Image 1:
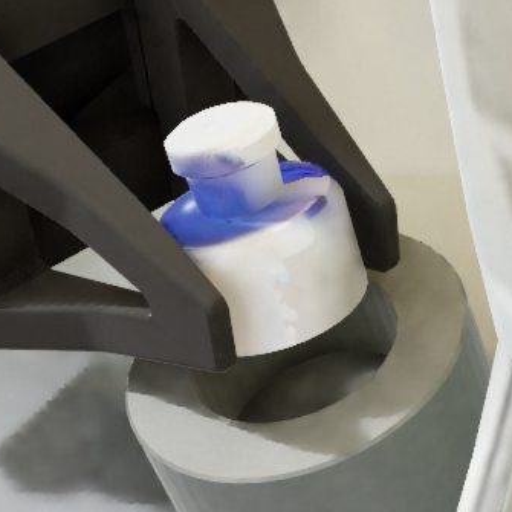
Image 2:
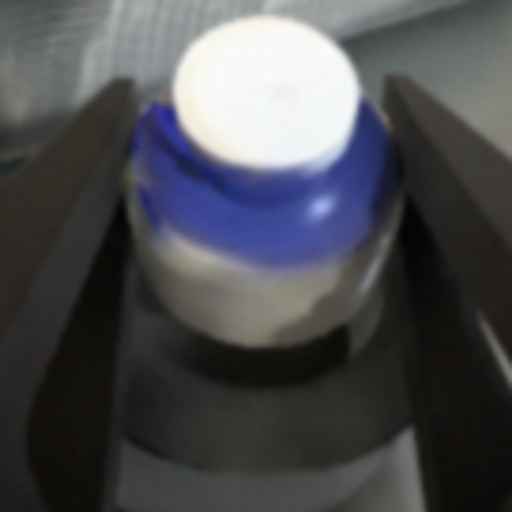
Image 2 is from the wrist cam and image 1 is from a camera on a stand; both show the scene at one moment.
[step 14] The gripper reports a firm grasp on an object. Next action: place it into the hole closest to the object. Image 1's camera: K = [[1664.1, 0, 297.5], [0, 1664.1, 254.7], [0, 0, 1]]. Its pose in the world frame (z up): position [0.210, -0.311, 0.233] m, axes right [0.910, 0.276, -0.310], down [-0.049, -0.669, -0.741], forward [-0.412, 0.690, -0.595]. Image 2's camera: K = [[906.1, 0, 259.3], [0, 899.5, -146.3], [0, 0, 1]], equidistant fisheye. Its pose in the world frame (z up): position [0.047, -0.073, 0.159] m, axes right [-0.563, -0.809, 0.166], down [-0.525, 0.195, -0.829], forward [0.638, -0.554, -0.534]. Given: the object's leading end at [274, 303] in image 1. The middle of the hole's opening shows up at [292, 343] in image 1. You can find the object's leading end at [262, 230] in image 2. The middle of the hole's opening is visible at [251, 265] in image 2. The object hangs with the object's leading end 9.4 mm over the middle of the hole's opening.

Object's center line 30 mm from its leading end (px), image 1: [221, 146]
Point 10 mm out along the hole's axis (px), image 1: [273, 301]
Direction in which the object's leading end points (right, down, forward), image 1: [0.28, 0.85, 0.44]
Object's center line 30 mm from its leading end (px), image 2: [270, 105]
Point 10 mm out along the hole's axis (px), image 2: [264, 227]
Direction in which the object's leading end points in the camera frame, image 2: [-0.02, 0.76, 0.65]
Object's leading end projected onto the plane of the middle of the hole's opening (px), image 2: [250, 266]
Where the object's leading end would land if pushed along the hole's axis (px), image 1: [292, 342]
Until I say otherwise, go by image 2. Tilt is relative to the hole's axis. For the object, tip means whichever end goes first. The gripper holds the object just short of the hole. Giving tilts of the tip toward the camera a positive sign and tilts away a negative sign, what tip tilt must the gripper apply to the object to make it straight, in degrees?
+9°
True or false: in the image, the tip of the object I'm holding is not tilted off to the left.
True
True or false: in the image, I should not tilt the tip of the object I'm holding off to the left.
False
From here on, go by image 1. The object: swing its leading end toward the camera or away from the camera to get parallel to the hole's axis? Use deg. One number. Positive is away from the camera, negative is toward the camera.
+10
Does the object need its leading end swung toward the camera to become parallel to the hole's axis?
No
